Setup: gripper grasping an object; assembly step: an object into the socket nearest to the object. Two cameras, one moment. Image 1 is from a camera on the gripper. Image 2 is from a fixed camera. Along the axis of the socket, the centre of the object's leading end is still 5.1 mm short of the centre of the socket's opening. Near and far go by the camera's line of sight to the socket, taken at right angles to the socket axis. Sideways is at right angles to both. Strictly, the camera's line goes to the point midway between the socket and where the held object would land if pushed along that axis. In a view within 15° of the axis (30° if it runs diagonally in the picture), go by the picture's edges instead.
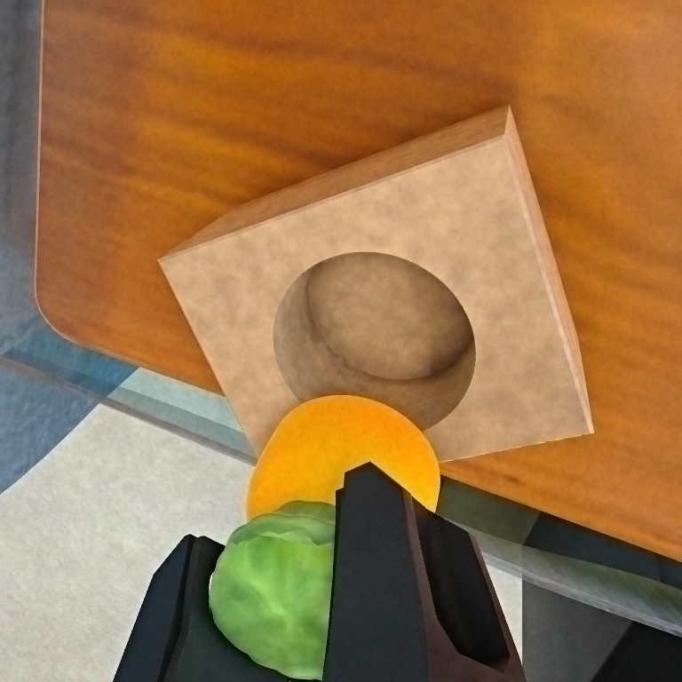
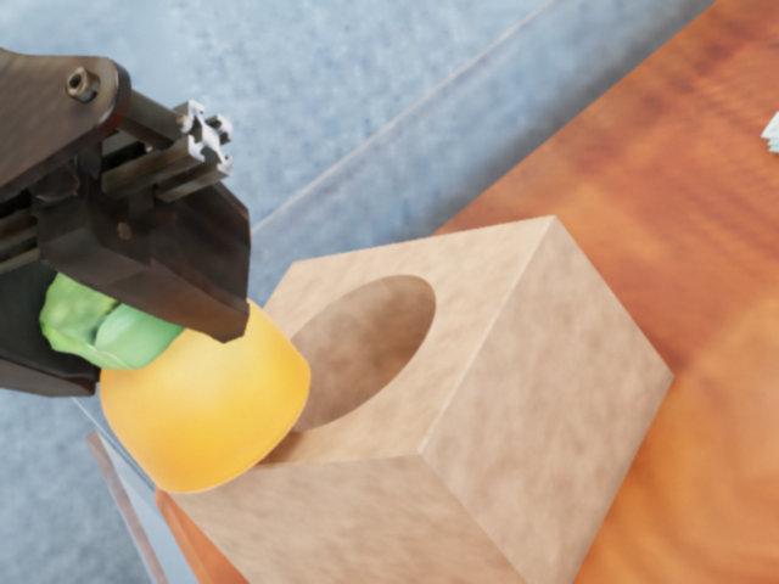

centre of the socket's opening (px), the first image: (370, 350)
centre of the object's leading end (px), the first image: (353, 468)
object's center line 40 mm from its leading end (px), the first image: (300, 609)
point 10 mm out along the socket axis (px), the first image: (360, 373)
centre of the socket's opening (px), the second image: (346, 351)
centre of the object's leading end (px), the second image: (234, 426)
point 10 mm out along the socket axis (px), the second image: (316, 316)
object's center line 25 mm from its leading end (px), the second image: (158, 334)
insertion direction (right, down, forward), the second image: [0.56, 0.69, 0.46]
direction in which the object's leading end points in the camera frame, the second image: [0.54, 0.71, 0.45]
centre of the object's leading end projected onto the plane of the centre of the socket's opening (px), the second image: (250, 444)
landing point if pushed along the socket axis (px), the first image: (358, 454)
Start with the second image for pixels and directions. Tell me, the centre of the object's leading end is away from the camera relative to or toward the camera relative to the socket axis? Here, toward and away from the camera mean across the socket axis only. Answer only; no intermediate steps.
toward
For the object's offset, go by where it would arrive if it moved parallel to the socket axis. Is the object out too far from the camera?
No
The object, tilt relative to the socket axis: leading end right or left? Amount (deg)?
left, 1°
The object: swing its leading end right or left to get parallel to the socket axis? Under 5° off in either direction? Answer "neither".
neither
